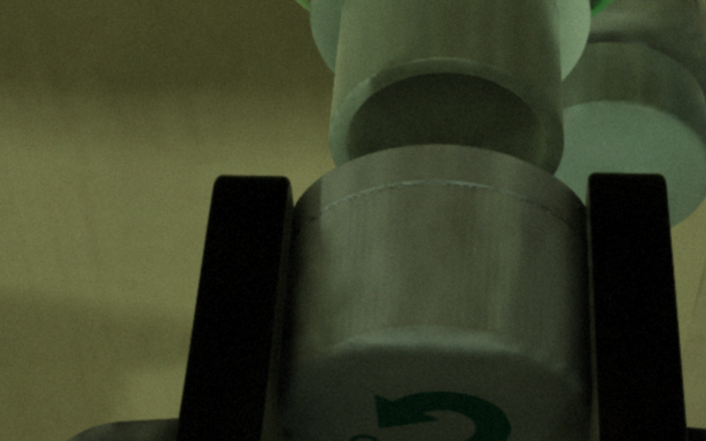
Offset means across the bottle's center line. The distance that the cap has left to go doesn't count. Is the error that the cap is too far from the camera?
No
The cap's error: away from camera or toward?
Toward the camera.
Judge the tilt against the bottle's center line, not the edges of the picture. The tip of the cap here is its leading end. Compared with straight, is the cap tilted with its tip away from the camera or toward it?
It's tilted with its tip toward the camera.
